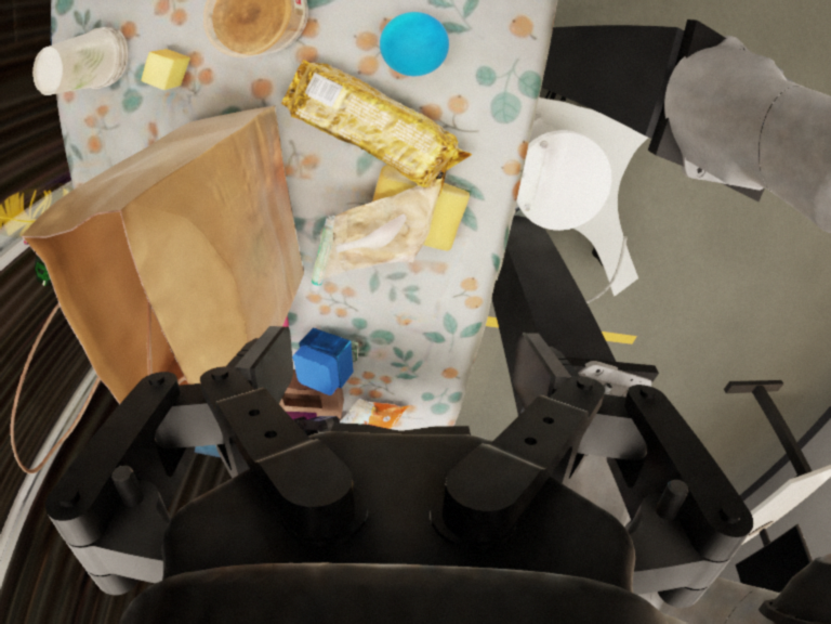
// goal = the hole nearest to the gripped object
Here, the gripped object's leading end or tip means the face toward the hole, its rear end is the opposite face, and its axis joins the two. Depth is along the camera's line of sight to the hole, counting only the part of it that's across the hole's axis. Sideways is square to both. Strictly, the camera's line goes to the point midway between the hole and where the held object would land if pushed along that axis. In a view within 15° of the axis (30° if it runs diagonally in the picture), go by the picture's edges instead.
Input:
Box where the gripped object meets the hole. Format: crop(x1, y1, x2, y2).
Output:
crop(250, 380, 360, 490)
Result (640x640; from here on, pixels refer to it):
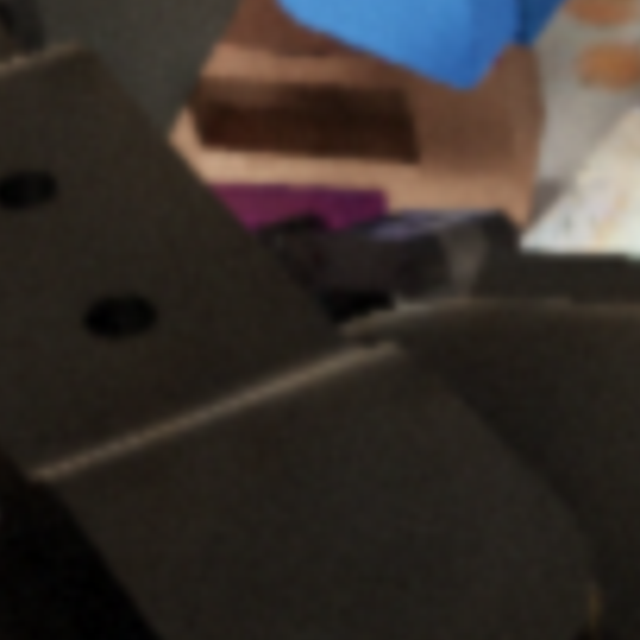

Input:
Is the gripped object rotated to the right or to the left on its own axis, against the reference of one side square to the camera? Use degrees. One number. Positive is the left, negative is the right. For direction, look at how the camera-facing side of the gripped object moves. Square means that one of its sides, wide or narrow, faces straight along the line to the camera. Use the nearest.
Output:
+20

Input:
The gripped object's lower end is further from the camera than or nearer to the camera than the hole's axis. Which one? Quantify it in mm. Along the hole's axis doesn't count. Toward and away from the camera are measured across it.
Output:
Can't tell exactly from this view: somewhere between 4.0 mm nearer and 8.0 mm further. I'd look again from closer, or from another side.

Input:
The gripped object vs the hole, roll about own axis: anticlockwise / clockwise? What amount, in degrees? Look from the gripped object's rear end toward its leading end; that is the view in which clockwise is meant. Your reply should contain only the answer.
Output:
clockwise, 2°

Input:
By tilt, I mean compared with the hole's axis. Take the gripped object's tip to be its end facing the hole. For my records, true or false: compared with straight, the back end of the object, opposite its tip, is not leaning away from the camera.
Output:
True

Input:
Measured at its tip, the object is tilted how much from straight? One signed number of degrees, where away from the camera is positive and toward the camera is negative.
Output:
+24°
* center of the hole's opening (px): [300, 120]
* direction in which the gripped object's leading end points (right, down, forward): [-0.10, -0.25, 0.96]
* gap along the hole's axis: 34.5 mm
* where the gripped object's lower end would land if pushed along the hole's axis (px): [297, 133]
